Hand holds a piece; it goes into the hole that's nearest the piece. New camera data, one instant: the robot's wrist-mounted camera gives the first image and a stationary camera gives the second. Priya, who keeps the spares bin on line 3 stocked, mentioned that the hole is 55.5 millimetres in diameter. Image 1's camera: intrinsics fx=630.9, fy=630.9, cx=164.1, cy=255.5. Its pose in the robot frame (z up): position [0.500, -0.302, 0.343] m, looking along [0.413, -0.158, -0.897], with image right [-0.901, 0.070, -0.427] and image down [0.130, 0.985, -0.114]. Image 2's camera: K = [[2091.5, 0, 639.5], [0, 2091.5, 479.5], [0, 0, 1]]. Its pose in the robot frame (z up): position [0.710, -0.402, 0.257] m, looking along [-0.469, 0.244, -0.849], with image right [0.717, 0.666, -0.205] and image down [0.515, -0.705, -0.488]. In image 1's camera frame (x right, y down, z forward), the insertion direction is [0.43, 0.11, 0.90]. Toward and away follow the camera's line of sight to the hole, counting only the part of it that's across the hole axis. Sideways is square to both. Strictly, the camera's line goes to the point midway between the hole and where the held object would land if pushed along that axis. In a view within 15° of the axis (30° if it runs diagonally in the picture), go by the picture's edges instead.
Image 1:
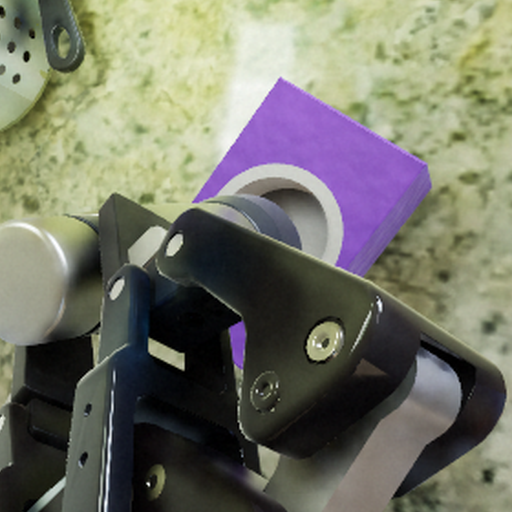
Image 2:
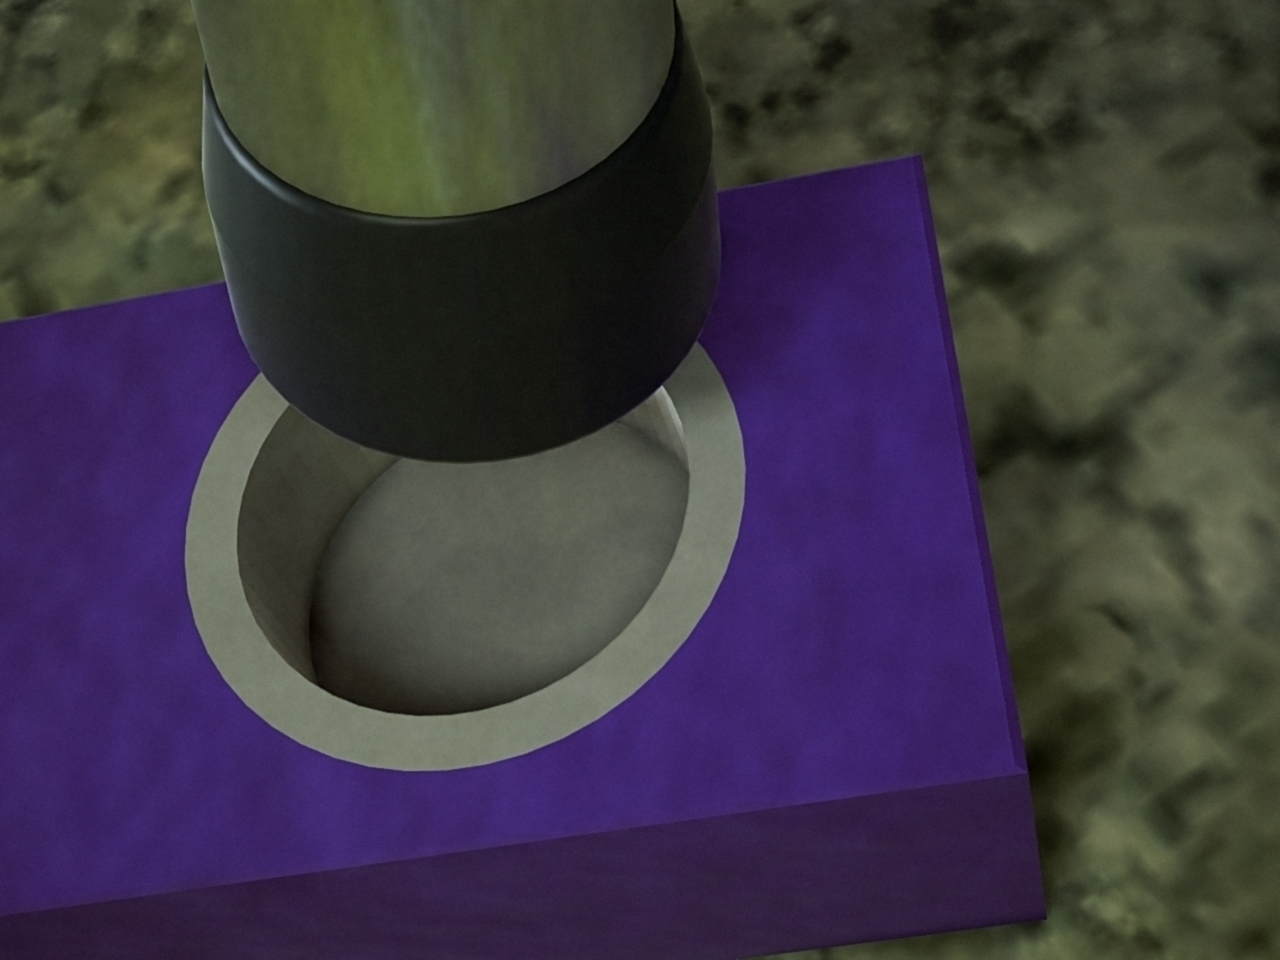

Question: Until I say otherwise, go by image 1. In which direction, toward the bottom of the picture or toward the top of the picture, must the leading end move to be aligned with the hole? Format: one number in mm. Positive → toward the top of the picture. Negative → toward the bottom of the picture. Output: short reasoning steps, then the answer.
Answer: Leading end at [245, 255], hole at [269, 233]
Gap along the axis ≈ 33.6 mm
Pushed straight in, it lands at [267, 263]
Its miss has a component of 27.6 px toward the bottom of the picture
Scale that way ≈ 2.09 px/mm
Offset = 27.6 / 2.09 = 13.2 mm
Answer: 13.2

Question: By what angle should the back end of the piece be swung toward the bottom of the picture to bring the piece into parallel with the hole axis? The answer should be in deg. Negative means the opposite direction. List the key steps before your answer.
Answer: Leading end at [245, 255]
50 mm back along its center line: [191, 261]
If it were straight, that would be at [202, 239]
The difference has a component of 24.9 px toward the bottom of the picture
At about 2.76 px/mm, that's 24.9 / 2.76 = 9.0 mm
Its back end leans asin(9.0 / 50) = 10° that way, so its leading end points toward the top of the picture
Answer: -10

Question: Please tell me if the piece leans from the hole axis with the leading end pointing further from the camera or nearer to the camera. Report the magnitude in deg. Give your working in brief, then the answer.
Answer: Leading end at [245, 255]
50 mm back along its center line: [191, 261]
If it were straight, that would be at [202, 239]
The difference has a component of 1.1 px further from the camera
At about 2.54 px/mm, that's 1.1 / 2.54 = 0.4 mm
Its back end leans asin(0.4 / 50) = 0° that way
Answer: 0°
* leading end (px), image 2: [477, 266]
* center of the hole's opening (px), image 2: [459, 498]
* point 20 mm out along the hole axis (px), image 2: [408, 412]
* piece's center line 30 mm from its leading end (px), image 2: [447, 68]
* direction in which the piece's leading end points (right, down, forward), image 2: [0.03, 0.53, 0.85]
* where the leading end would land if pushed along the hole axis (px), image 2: [553, 427]
